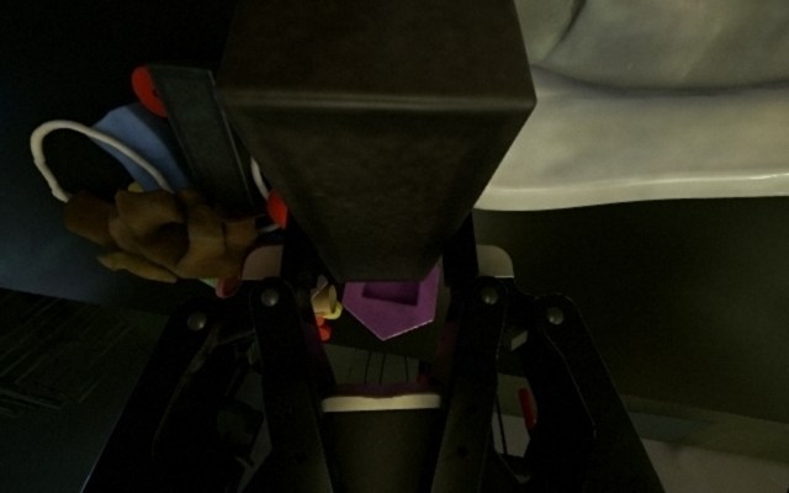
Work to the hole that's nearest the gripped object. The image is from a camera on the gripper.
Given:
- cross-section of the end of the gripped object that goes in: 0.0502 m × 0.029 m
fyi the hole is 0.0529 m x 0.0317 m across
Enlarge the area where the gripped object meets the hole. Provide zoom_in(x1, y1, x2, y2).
zoom_in(130, 0, 620, 490)
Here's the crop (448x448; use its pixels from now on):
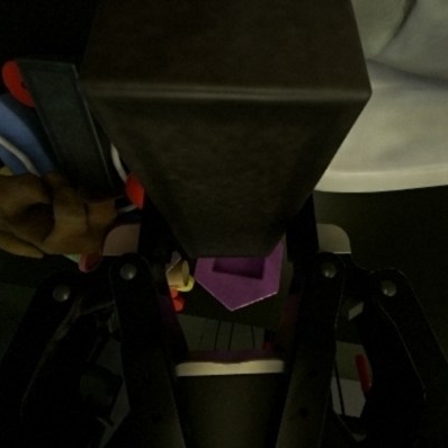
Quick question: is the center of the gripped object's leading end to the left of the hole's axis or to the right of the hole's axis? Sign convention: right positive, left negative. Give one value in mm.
-10
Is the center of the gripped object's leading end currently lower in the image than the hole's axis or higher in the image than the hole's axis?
lower
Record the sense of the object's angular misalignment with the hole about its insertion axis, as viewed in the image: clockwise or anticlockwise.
anticlockwise
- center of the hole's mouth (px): [239, 260]
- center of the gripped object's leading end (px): [230, 236]
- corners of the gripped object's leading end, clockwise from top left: [191, 215], [267, 215], [270, 258], [189, 258]
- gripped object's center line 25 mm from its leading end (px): [230, 222]
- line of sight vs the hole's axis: 13.3°
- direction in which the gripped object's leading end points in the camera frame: [-0.04, 0.34, 0.94]
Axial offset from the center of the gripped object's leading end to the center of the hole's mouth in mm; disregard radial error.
Hard to tell from nearly end-on: roughly 86 to 114 mm. A look from the side would help.
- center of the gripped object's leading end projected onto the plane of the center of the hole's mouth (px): [229, 268]
